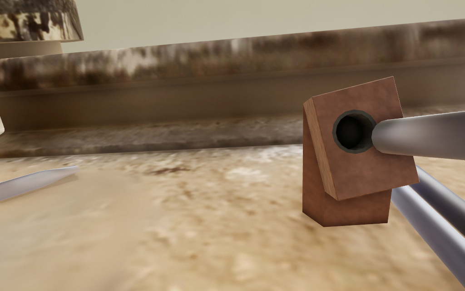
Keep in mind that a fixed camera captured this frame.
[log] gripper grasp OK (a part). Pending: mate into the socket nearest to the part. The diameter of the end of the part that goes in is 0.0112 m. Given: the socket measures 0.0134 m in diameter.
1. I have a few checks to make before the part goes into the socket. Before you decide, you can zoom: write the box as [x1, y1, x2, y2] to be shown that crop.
[265, 10, 465, 210]
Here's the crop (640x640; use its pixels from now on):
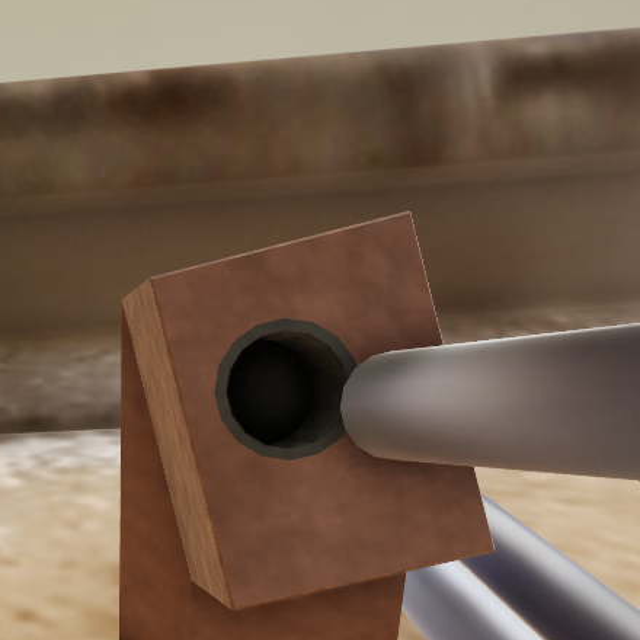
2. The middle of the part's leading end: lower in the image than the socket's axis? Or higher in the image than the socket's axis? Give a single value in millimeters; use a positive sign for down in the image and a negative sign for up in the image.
+2.5
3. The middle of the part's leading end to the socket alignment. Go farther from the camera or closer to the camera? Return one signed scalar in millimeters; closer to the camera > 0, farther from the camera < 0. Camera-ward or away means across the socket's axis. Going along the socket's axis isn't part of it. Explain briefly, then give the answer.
Leading end at (392, 405), socket at (287, 389)
Gap along the axis ≈ 8.4 mm
Pushed straight in, it lands at (358, 406)
Its miss has a component of 70.0 px farther from the camera
Scale that way ≈ 9.03 px/mm
Offset = 70.0 / 9.03 = 7.8 mm
=> +7.8
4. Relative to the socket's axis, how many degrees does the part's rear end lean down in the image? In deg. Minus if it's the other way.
+1
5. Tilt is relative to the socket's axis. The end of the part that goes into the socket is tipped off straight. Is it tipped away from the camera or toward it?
toward
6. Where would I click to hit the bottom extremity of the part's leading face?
(394, 459)
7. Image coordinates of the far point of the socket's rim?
(349, 385)
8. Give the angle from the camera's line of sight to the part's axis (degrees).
32
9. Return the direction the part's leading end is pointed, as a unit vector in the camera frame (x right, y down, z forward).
[-0.05, -0.02, 1.00]
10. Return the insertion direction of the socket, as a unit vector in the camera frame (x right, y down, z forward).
[0.09, -0.02, 1.00]
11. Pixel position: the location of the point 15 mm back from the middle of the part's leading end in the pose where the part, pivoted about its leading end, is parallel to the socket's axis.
(472, 403)
